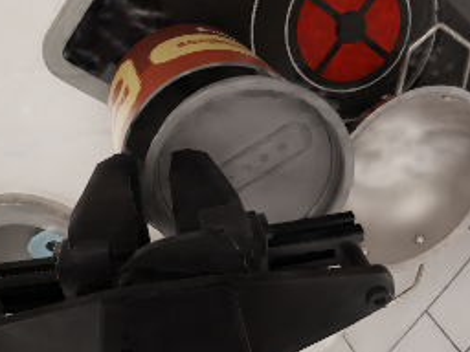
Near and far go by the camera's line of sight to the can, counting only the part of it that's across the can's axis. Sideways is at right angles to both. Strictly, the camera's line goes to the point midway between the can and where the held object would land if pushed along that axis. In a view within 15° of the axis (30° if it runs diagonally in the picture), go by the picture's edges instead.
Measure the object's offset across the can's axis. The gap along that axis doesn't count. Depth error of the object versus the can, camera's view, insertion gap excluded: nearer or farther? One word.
farther
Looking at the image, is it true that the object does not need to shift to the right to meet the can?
Yes
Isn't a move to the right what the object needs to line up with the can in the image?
No
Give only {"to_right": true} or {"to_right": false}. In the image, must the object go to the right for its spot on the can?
{"to_right": false}
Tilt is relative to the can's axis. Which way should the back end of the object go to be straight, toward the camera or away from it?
Away from the camera, by 4°.
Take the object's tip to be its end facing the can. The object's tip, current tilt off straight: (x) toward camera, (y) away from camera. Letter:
y
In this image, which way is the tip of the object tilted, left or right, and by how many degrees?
Right, 6 degrees
